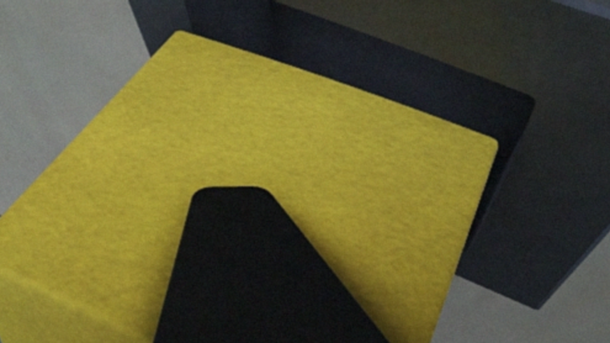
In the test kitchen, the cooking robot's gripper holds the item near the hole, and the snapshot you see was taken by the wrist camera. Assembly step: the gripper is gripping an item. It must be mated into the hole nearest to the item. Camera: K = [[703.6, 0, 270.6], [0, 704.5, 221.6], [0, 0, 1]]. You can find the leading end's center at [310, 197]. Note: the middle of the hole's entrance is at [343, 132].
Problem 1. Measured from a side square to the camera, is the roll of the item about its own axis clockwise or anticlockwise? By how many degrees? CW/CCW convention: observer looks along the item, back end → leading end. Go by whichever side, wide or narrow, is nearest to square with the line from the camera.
Anticlockwise, 12 degrees
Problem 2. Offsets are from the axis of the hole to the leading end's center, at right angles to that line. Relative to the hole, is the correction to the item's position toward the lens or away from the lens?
Toward the lens
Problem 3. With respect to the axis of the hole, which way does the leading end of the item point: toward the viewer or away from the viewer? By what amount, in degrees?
Away, 19 degrees
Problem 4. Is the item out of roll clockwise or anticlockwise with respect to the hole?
Clockwise
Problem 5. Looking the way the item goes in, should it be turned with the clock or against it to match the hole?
Against it
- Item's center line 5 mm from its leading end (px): [301, 213]
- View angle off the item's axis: 49 degrees
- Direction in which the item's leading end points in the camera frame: [0.40, -0.68, 0.61]
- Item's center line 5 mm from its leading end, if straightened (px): [299, 217]
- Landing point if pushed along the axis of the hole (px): [340, 142]
